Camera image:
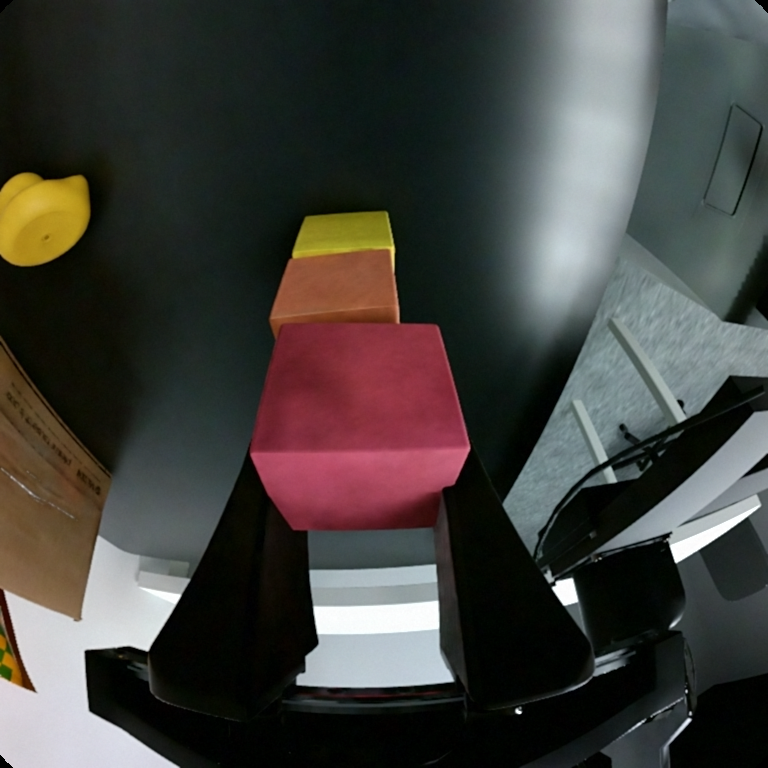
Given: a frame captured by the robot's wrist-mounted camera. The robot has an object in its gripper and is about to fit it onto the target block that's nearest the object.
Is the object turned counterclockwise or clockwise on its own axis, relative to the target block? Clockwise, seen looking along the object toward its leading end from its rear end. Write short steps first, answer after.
Across its leading end, its midline runs from [288, 375] to [428, 376]
Matched to the target block, that would run from [290, 381] to [429, 370]
So it's rolled about 7° clockwise
Final answer: Clockwise

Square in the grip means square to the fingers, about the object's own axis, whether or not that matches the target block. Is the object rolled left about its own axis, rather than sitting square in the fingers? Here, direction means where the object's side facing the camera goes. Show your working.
Across its leading end, its midline runs from [288, 375] to [428, 376]
Square in the fingers, that would run from [290, 380] to [429, 370]
So it's rolled about 7° right
Final answer: No

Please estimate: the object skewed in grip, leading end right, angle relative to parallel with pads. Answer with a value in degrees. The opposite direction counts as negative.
0

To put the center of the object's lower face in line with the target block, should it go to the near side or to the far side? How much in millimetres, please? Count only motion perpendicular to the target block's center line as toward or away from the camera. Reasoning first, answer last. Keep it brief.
Leading end at [358, 375], target block at [341, 361]
Gap along the axis ≈ 11.1 mm
Pushed straight on, it lands at [358, 347]
Its miss has a component of 14.3 px to the near side
Scale that way ≈ 2.62 px/mm
Offset = 14.3 / 2.62 = 5.5 mm
Final answer: Far side, 5.5 mm

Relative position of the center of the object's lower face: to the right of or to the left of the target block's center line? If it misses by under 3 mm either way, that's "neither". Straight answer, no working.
Right
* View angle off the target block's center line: 43 deg
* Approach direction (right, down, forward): [-0.05, -0.73, 0.68]
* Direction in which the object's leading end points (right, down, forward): [-0.05, -0.72, 0.69]
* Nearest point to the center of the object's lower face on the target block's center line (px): [339, 389]
